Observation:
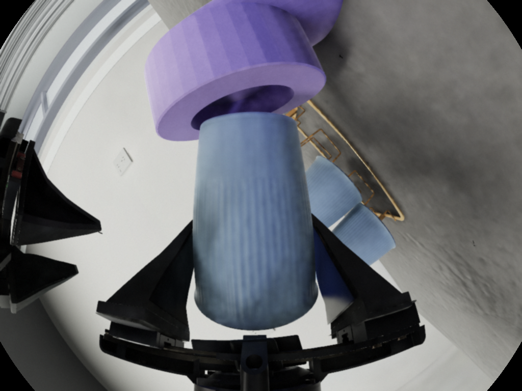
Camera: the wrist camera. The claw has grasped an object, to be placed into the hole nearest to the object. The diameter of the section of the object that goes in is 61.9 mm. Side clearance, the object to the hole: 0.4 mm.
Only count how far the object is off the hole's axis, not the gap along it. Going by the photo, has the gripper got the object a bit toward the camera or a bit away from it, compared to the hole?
A bit away from the camera, 4.3 mm.
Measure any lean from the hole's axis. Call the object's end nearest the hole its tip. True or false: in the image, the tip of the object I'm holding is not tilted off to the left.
True
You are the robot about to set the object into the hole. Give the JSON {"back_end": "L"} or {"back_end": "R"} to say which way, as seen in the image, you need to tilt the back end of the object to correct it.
{"back_end": "R"}
